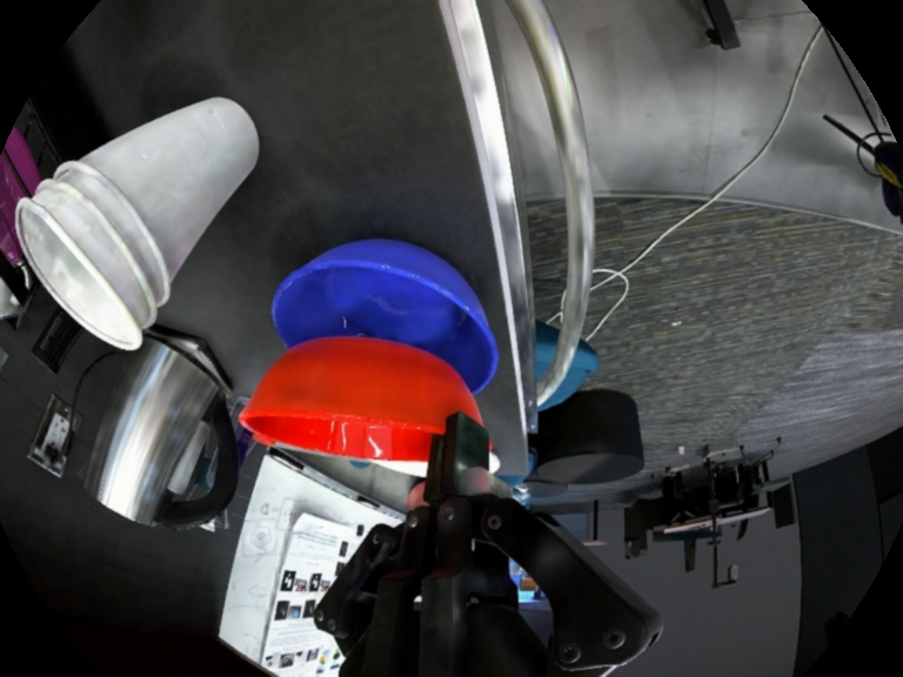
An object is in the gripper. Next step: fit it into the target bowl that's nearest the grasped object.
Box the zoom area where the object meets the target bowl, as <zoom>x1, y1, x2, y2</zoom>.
<zoom>170, 150, 540, 520</zoom>
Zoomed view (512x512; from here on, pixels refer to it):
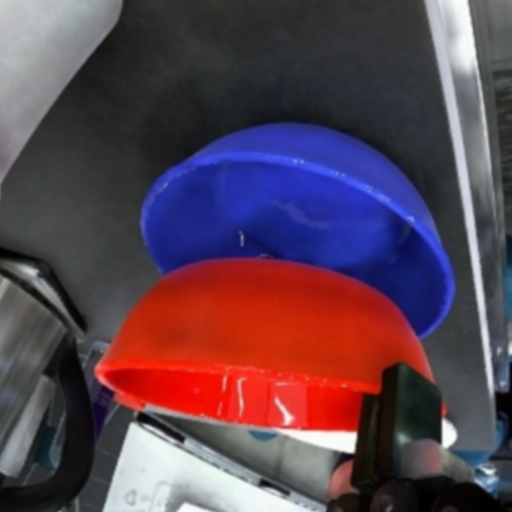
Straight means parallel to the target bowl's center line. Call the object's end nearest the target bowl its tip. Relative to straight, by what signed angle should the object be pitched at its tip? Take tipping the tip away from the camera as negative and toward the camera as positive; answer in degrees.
-7°
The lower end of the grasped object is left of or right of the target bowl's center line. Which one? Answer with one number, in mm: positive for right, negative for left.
-1
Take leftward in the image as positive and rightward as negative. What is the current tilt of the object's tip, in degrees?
10°
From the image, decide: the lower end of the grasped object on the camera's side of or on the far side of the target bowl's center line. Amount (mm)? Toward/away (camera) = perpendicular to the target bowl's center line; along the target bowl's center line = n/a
6 mm to the far side
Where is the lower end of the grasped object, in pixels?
(279,309)
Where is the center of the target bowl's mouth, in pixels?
(288,281)
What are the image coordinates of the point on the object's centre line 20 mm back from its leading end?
(274,353)
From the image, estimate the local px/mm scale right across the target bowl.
2.3
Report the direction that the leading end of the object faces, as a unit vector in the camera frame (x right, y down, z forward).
[0.02, -0.89, 0.45]
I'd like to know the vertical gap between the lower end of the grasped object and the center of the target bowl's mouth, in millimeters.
11
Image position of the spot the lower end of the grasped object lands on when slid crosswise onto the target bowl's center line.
(282,302)
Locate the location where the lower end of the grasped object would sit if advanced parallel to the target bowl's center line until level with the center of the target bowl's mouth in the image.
(285,288)
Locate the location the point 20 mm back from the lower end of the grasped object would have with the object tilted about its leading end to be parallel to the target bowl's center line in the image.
(266,350)
